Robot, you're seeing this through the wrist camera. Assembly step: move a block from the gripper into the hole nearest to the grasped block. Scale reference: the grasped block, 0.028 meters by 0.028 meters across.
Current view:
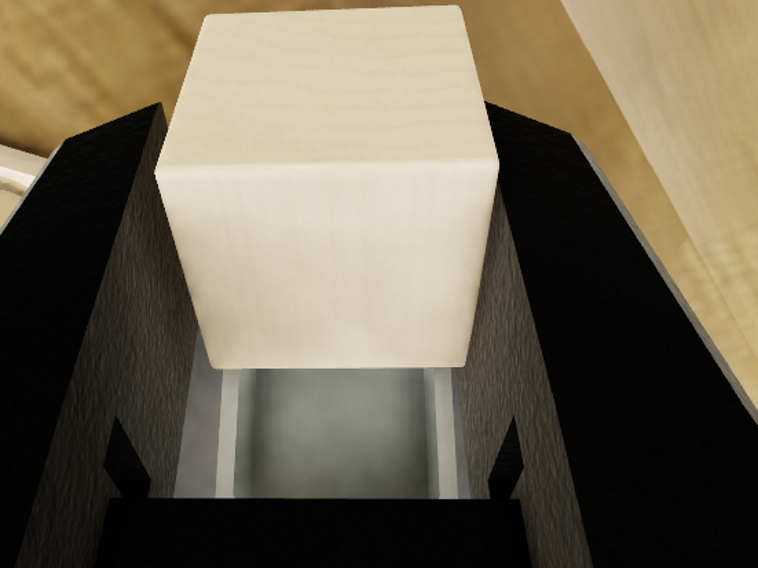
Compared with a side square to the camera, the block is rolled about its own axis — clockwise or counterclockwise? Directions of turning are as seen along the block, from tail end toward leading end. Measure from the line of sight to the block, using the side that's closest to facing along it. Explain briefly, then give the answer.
Across its leading end, its midline runs from [226, 278] to [453, 274]
Square to the camera, that would run from [226, 282] to [452, 270]
So it's rolled about 3° clockwise
So: Clockwise
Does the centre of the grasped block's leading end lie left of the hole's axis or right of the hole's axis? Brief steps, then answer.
Leading end at [339, 276], hole at [335, 395]
Gap along the axis ≈ 23.6 mm
Pushed straight in, it lands at [343, 323]
Its miss has a component of 8.8 px right
Scale that way ≈ 6.52 px/mm
Offset = 8.8 / 6.52 = 1.3 mm
So: Right
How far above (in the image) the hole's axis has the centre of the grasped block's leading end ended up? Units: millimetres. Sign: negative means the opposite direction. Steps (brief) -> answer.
Leading end at [339, 276], hole at [335, 395]
Gap along the axis ≈ 23.6 mm
Pushed straight in, it lands at [343, 323]
Its miss has a component of 72.1 px up in the image
Scale that way ≈ 6.48 px/mm
Offset = 72.1 / 6.48 = 11.1 mm
So: 11.1
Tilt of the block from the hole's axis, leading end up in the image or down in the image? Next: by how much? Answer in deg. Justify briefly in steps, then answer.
Leading end at [339, 276]
20 mm back along its center line: [331, 144]
If it were straight, that would be at [332, 211]
The difference has a component of 75.7 px up in the image
At about 9.08 px/mm, that's 75.7 / 9.08 = 8.3 mm
Its tail end leans asin(8.3 / 20) = 25° that way, so its leading end points down in the image
So: Down, 25°
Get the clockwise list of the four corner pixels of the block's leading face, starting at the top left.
[239, 204], [442, 199], [467, 370], [210, 371]
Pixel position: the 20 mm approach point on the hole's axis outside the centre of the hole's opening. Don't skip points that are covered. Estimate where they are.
[329, 371]
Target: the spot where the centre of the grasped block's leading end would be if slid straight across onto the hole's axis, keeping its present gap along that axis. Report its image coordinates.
[328, 366]
